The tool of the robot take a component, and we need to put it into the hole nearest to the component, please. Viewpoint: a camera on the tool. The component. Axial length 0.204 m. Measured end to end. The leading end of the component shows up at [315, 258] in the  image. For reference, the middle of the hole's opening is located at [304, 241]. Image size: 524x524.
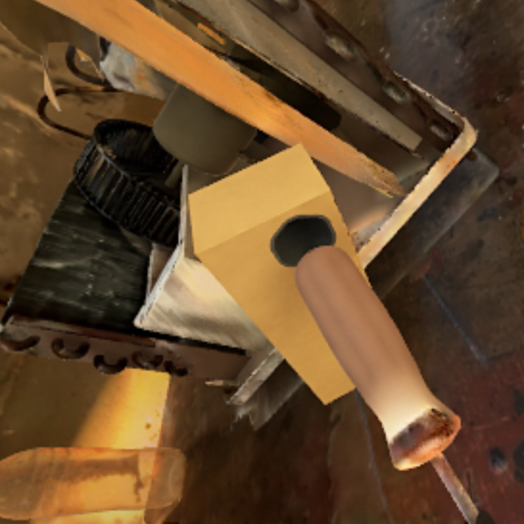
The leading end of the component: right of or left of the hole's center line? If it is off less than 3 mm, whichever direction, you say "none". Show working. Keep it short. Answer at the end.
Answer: Leading end at [315, 258], hole at [304, 241]
Gap along the axis ≈ 16.4 mm
Pushed straight in, it lands at [306, 239]
Its miss has a component of 3.0 px right
Scale that way ≈ 1.85 px/mm
Offset = 3.0 / 1.85 = 1.6 mm
Answer: none
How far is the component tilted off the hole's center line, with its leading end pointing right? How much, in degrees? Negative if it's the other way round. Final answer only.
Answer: -6
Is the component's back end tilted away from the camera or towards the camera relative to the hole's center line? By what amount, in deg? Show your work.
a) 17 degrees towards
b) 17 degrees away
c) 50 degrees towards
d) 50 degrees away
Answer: Leading end at [315, 258]
50 mm back along its center line: [365, 339]
If it were straight, that would be at [348, 331]
The difference has a component of 18.8 px away from the camera
At about 1.31 px/mm, that's 18.8 / 1.31 = 14.4 mm
Its back end leans asin(14.4 / 50) = 17° that way, so its leading end points towards the camera
Answer: b
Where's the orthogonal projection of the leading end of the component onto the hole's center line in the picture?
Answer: [312, 260]
